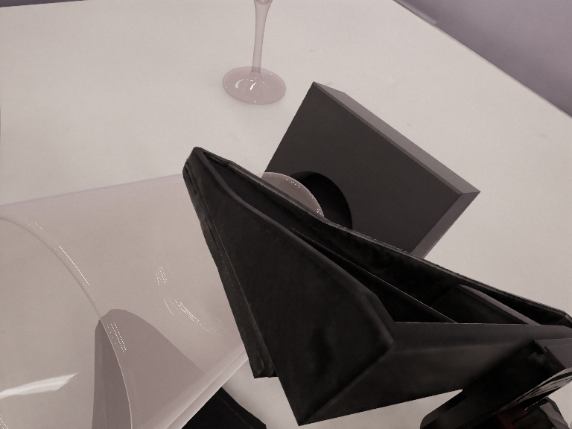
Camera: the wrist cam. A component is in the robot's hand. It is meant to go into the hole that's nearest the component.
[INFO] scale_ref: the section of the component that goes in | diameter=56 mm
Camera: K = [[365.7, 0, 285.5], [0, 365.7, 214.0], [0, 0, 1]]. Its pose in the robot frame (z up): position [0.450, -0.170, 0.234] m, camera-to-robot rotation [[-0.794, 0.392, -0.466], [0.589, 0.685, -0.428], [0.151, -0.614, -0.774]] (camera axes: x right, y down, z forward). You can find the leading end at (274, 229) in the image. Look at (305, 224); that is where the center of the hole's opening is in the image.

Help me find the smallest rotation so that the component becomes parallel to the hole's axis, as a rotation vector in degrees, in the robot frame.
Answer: [7, 2, -13]
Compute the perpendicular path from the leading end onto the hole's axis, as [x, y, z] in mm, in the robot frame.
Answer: [0.2, -0.2, -0.3]
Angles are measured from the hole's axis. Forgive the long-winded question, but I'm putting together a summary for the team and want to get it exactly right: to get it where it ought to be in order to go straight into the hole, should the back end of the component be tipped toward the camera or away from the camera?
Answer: Away
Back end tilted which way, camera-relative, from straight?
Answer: Toward the camera.
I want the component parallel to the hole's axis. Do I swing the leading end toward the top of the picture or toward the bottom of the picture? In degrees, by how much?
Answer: 10.3° down
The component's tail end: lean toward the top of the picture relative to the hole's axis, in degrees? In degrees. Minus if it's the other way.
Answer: -10.3
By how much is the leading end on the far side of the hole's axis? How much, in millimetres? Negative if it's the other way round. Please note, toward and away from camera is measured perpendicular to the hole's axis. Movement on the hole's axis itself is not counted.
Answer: -0.4
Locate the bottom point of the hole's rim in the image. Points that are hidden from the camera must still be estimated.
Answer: (313, 277)
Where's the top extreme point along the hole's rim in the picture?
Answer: (297, 172)
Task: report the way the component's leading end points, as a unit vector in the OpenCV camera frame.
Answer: [0.45, -0.22, 0.87]
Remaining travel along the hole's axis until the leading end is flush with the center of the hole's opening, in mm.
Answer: 25.7 mm
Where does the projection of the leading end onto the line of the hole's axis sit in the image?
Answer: (274, 229)
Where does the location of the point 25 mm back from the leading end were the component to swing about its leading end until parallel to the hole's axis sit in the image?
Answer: (236, 234)
